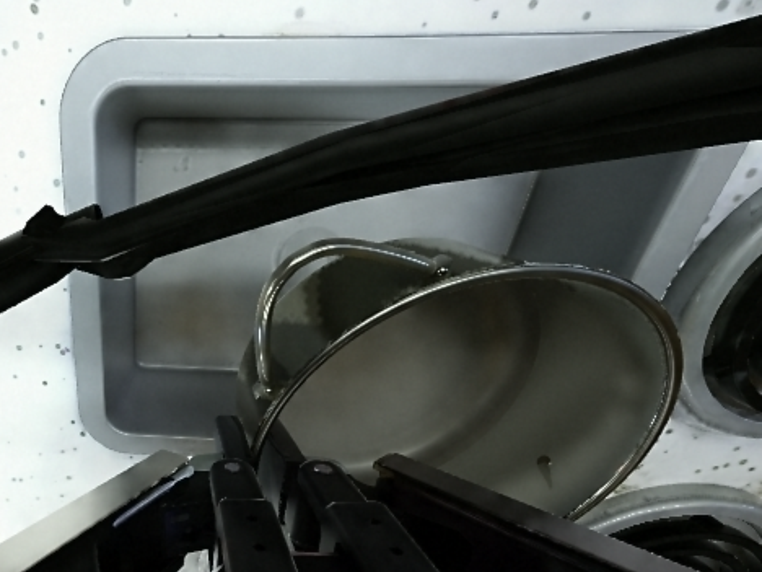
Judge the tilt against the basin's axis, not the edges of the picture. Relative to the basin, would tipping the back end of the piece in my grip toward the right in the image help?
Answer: No
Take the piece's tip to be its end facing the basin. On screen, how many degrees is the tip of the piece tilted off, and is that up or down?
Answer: 4°, up
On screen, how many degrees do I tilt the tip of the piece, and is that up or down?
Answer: 4°, down
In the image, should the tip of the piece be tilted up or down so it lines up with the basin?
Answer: down
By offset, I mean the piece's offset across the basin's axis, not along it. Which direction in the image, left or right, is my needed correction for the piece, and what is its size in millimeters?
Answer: Left, 7 mm
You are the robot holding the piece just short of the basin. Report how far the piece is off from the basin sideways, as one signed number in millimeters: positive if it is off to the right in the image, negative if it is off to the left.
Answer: +7 mm
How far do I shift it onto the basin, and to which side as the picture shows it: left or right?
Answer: 7 mm to the left
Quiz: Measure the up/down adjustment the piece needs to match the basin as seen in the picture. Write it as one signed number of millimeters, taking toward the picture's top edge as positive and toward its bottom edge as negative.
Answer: +26 mm
